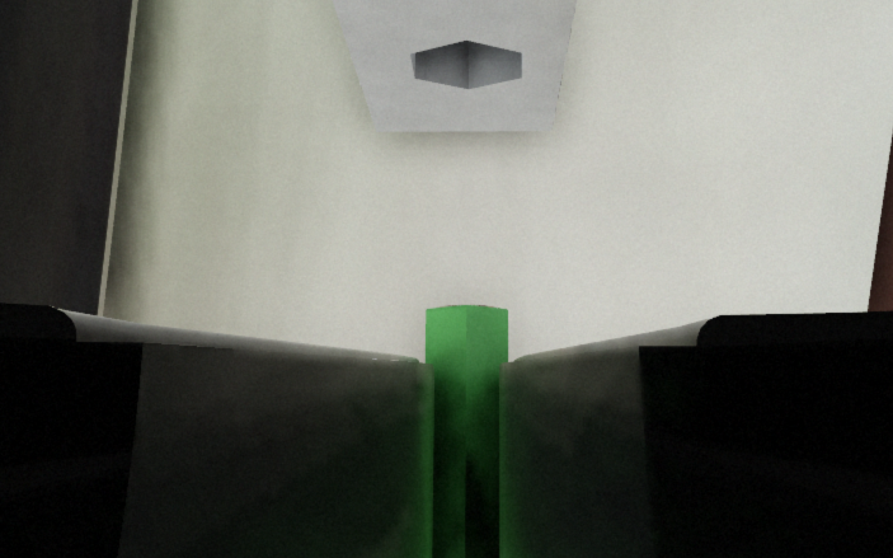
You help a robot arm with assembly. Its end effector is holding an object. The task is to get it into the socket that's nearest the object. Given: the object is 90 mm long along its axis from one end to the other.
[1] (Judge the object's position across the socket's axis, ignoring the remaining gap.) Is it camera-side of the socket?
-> Yes.
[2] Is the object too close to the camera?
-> Yes.
